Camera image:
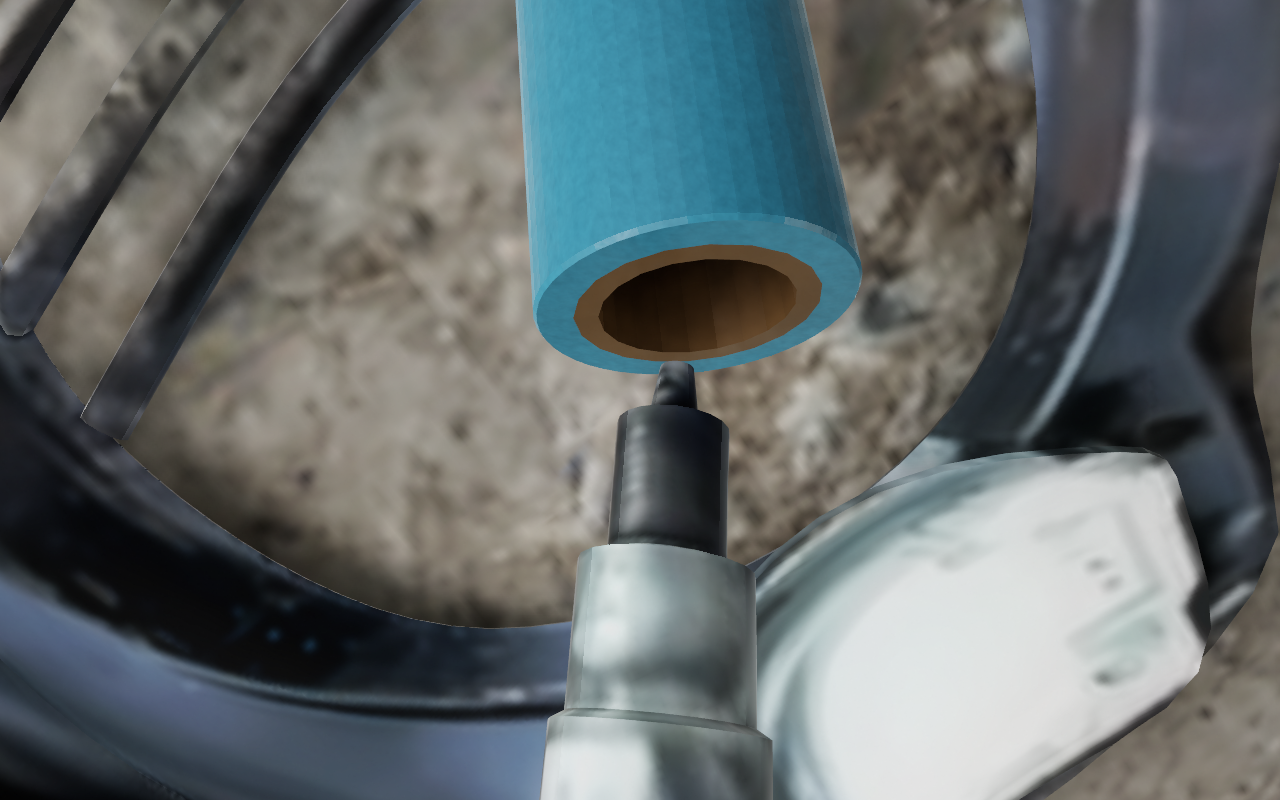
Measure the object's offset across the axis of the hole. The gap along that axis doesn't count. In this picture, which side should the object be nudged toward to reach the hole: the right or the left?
It should be nudged toward the right.
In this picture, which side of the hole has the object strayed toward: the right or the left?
It has strayed toward the left.
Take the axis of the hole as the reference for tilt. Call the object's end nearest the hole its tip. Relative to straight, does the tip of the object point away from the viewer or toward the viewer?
away
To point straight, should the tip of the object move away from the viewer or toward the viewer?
toward
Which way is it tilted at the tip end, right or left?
right
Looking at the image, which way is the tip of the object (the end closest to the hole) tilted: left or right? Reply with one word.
right
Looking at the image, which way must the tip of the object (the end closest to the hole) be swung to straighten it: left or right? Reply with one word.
left
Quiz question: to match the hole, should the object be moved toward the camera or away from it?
Toward it
